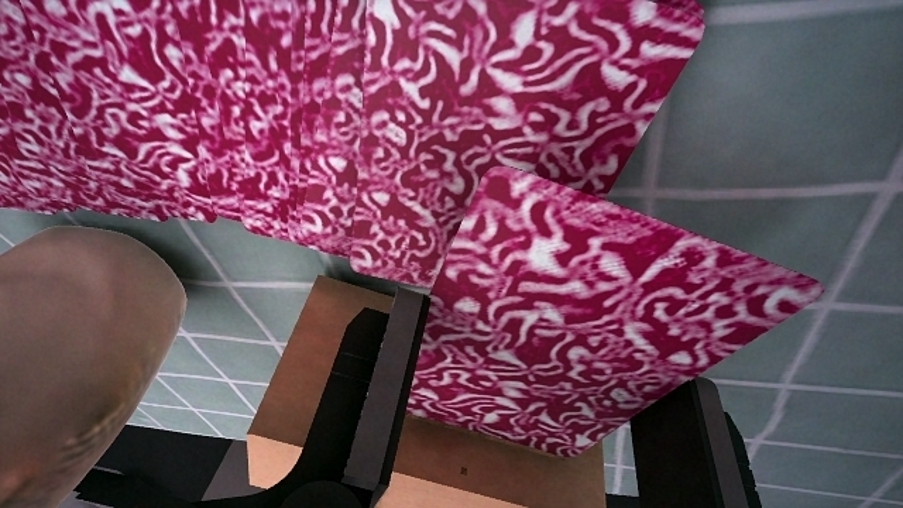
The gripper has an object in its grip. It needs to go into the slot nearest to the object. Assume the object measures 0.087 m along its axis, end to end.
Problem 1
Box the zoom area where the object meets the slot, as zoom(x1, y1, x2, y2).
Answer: zoom(230, 8, 730, 508)
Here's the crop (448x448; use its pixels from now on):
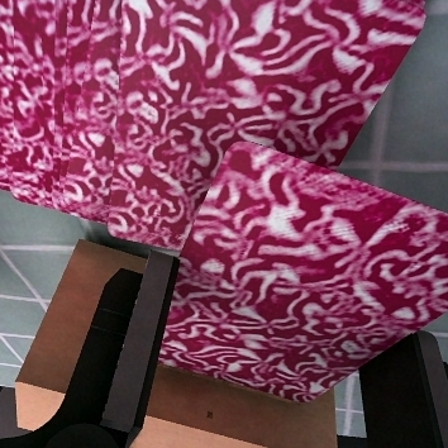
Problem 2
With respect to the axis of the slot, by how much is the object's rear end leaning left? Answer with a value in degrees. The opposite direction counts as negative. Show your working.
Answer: Leading end at x=222, y=380
50 mm back along its center line: x=294, y=301
If it were straight, that would be at x=295, y=303
The difference has a component of 0.5 px left
At about 4.08 px/mm, that's 0.5 / 4.08 = 0.1 mm
Its rear end leans asin(0.1 / 50) = 0° that way
Answer: 0
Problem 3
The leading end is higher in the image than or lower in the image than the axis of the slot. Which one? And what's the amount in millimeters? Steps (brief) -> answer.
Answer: Leading end at x=222, y=380, slot at x=215, y=377
Gap along the axis ≈ 2.8 mm
Pushed straight in, it lands at x=219, y=383
Its miss has a component of 5.1 px down in the image
Scale that way ≈ 3.18 px/mm
Offset = 5.1 / 3.18 = 1.6 mm
Answer: lower, 1.6 mm
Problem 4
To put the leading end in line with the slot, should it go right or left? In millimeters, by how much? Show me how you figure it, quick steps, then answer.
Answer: Leading end at x=222, y=380, slot at x=215, y=377
Gap along the axis ≈ 2.8 mm
Pushed straight in, it lands at x=219, y=383
Its miss has a component of 4.2 px right
Scale that way ≈ 3.03 px/mm
Offset = 4.2 / 3.03 = 1.4 mm
Answer: left, 1.4 mm
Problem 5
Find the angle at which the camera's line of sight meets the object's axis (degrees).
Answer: 28°
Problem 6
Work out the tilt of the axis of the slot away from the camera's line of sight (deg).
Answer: 27°
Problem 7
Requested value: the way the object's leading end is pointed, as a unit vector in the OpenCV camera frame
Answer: [-0.29, 0.62, 0.73]
